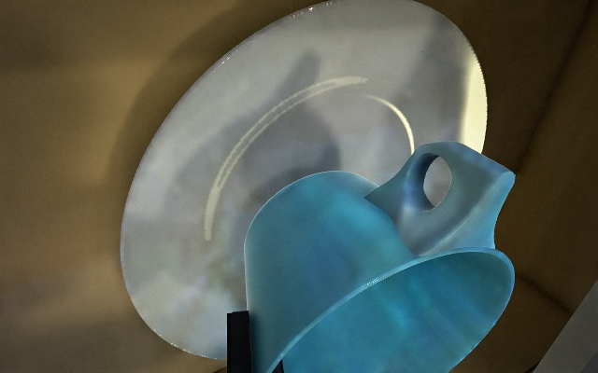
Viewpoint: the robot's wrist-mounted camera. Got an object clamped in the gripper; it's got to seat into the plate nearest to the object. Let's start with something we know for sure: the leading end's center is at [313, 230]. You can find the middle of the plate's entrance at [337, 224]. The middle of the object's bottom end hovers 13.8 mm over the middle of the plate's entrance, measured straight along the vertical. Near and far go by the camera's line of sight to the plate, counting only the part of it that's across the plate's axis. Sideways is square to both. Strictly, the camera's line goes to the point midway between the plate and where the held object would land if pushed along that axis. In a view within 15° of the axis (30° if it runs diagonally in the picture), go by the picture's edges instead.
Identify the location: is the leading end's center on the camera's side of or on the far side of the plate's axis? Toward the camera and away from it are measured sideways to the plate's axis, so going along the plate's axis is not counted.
Camera's side
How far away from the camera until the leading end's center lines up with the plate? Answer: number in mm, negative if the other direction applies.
26.5
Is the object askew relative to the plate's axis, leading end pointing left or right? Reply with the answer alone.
Right
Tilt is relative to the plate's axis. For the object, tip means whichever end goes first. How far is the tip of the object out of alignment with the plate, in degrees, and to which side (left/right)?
6 degrees, right
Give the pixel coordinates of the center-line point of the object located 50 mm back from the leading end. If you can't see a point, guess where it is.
[370, 318]
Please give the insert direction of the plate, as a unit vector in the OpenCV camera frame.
[-0.48, -0.49, 0.73]
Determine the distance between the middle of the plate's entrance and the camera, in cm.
20.3 cm
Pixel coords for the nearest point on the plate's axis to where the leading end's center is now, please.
[352, 240]
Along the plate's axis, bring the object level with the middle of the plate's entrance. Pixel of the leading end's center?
[299, 214]
